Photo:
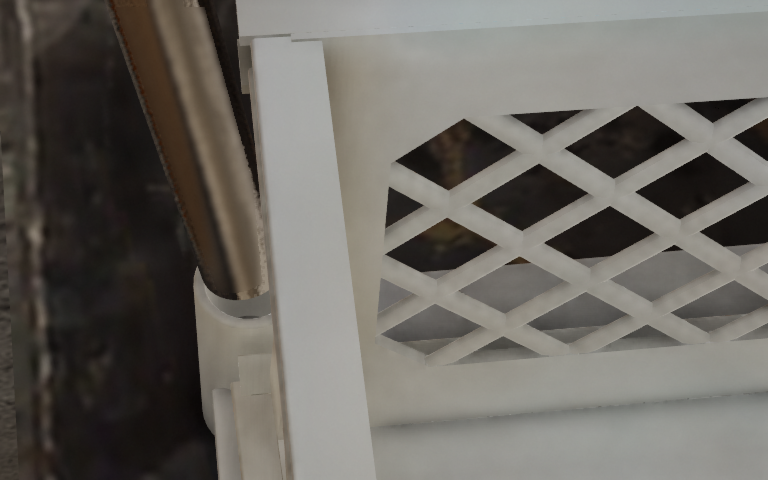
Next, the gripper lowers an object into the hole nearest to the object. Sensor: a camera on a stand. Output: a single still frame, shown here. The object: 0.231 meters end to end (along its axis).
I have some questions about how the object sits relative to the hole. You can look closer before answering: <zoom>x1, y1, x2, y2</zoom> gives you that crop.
<zoom>70, 50, 460, 440</zoom>
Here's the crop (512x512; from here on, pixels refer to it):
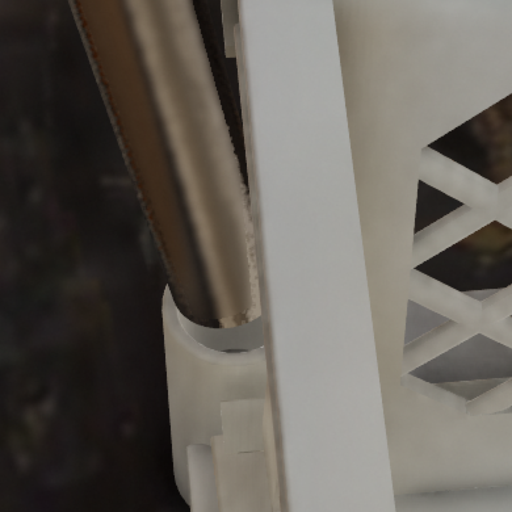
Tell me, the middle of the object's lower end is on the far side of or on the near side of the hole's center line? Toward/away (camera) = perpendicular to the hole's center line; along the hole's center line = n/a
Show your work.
Bottom at (227, 282), hole at (234, 302)
Gap along the axis ≈ 9.3 mm
Pushed straight in, it lands at (228, 316)
Its miss has a component of 14.2 px to the near side
Scale that way ≈ 6.11 px/mm
Offset = 14.2 / 6.11 = 2.3 mm
Final answer: Near side
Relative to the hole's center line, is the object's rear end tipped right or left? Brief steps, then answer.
Bottom at (227, 282)
30 mm back along its center line: (183, 142)
If it were straight, that would be at (224, 159)
The difference has a component of 41.0 px left
At about 7.92 px/mm, that's 41.0 / 7.92 = 5.2 mm
Its rear end leans asin(5.2 / 30) = 10° that way, so its bottom points right
Final answer: Left
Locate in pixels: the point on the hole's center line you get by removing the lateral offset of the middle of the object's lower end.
(233, 267)
